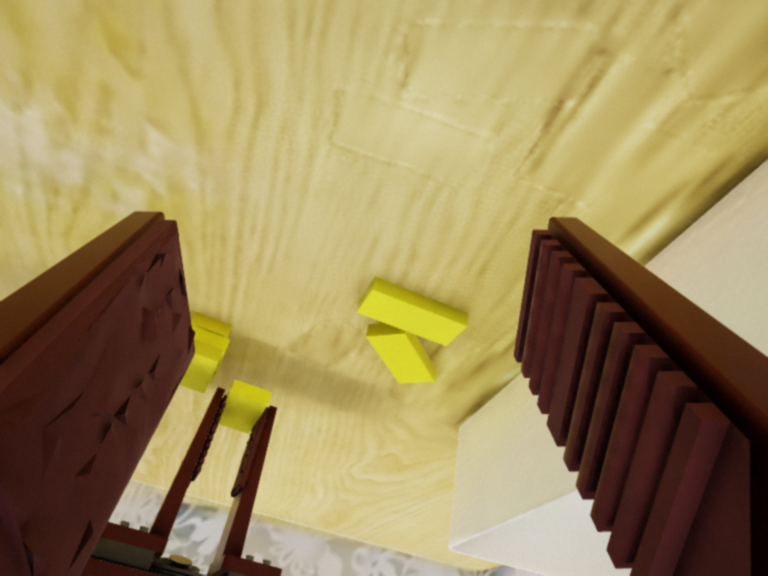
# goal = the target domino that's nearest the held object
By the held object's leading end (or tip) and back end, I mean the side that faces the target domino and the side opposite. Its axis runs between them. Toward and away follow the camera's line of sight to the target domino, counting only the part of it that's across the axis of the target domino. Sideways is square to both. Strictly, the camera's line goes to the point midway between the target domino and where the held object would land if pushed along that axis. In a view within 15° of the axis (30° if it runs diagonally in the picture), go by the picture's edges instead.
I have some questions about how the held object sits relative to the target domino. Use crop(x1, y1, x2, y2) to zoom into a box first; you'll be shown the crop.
crop(120, 270, 390, 540)
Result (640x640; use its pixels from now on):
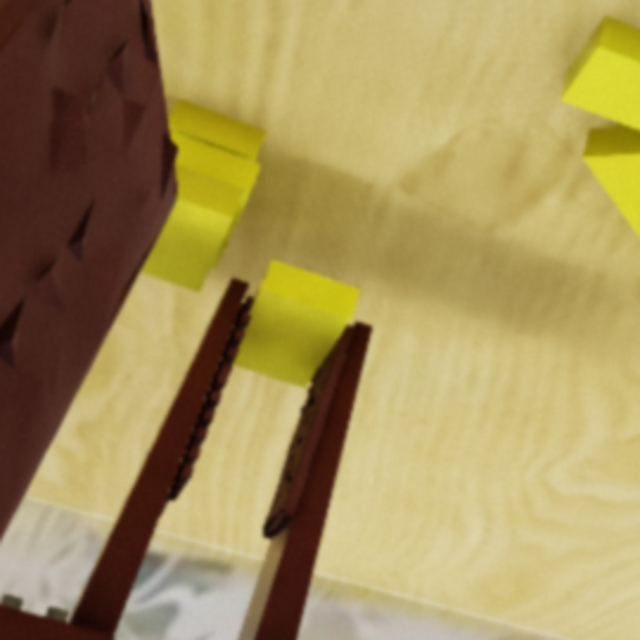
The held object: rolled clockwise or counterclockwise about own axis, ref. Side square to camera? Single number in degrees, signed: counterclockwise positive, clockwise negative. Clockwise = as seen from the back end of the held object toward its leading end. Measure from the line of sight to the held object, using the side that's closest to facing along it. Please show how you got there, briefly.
Across its leading end, its midline runs from (252, 298) to (336, 326)
Square to the camera, that would run from (251, 300) to (337, 325)
So it's rolled about 4° clockwise
=> -4
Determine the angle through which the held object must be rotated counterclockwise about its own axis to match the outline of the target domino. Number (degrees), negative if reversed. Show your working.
Across its leading end, its midline runs from (252, 298) to (336, 326)
Matched to the target domino, that would run from (252, 298) to (336, 327)
So it's rolled about 1° counterclockwise
=> -1
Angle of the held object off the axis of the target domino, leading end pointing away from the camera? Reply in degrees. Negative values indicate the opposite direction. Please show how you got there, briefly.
If it were straight, the held object would be seen about 68° from end-on
It's seen about 66° from end-on
Its back end leans 68 - 66 = 2° closer to the camera, so its leading end points farther from the camera
=> +2
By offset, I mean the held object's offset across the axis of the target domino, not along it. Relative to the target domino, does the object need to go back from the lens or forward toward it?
Forward toward the lens, 6.4 mm.
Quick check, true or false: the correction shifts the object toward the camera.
True
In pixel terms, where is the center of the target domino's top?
(171, 242)
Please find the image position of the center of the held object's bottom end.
(294, 312)
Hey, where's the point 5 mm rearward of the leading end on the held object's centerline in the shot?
(287, 332)
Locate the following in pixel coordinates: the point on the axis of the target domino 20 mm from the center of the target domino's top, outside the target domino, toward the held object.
(135, 325)
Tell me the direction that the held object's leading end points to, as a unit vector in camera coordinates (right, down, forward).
[0.16, -0.76, 0.63]
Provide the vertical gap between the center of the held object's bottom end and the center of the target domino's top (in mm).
3.9 mm
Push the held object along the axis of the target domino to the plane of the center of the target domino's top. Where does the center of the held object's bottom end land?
(300, 297)
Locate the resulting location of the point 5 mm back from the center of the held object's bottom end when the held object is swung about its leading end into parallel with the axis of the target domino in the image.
(287, 333)
